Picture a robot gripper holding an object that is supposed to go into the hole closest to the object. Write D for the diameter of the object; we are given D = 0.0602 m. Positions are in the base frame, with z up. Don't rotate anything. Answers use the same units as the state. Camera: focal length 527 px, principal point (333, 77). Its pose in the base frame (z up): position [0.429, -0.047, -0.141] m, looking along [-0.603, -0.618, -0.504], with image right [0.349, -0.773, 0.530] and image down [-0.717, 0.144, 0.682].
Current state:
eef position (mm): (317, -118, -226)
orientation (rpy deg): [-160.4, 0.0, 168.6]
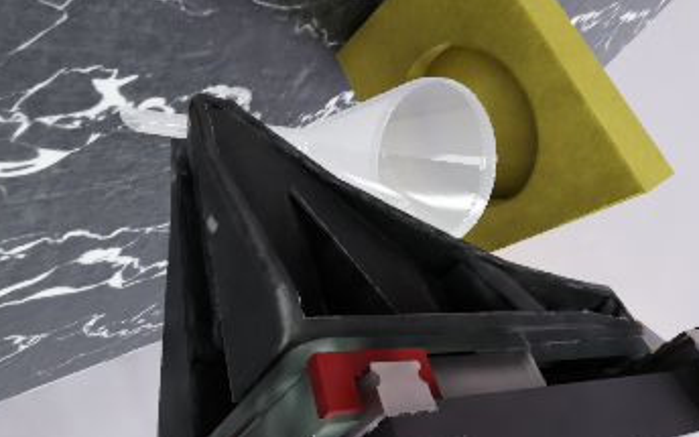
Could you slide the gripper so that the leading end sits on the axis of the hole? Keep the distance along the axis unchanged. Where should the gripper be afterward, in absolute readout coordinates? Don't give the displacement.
(329, -118, -229)
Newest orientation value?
[-160.4, 0.0, 168.6]
